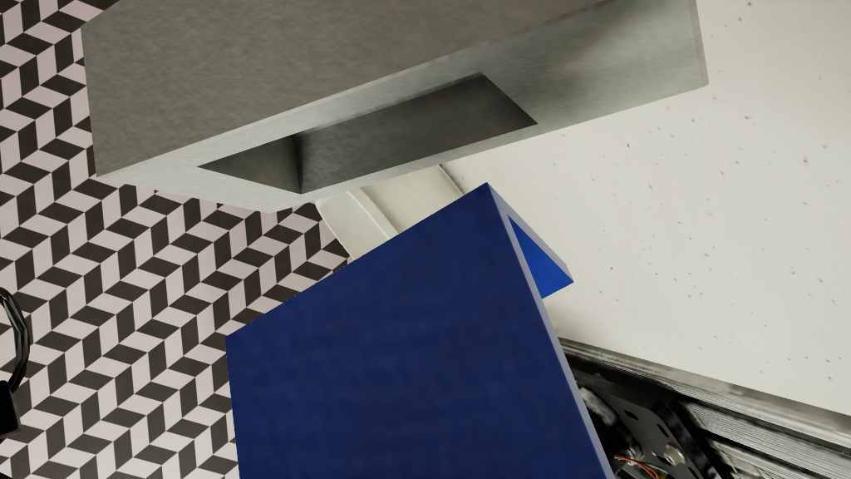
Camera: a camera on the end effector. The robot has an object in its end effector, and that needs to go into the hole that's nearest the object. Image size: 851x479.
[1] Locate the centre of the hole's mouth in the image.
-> [374, 144]
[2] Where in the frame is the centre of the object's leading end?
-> [400, 299]
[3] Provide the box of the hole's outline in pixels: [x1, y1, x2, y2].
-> [195, 71, 538, 194]
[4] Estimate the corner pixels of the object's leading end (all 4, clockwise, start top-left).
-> [223, 337], [486, 180], [566, 263], [338, 385]
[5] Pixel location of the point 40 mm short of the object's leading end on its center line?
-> [443, 451]
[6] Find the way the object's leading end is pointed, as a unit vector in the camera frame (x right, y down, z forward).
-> [-0.25, -0.78, 0.58]
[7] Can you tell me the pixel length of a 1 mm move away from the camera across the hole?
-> 1.2
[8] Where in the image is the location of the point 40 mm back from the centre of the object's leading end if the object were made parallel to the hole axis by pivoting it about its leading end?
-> [429, 463]
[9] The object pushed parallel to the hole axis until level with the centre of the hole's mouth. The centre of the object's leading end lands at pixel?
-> [374, 144]
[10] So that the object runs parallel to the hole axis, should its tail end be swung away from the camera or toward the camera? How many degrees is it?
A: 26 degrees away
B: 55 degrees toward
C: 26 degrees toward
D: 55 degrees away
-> A
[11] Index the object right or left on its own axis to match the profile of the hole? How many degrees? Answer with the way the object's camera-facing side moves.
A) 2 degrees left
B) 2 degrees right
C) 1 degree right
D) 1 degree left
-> B
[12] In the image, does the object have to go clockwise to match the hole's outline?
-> Yes.
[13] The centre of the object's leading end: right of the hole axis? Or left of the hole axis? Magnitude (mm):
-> Left, 0.1 mm
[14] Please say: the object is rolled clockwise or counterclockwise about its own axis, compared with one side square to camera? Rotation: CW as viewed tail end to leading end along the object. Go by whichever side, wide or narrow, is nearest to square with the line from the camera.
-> Counterclockwise
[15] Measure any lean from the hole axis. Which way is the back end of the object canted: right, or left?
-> It's canted right.
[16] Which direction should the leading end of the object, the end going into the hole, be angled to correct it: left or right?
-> right
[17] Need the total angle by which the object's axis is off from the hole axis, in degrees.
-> 26 degrees
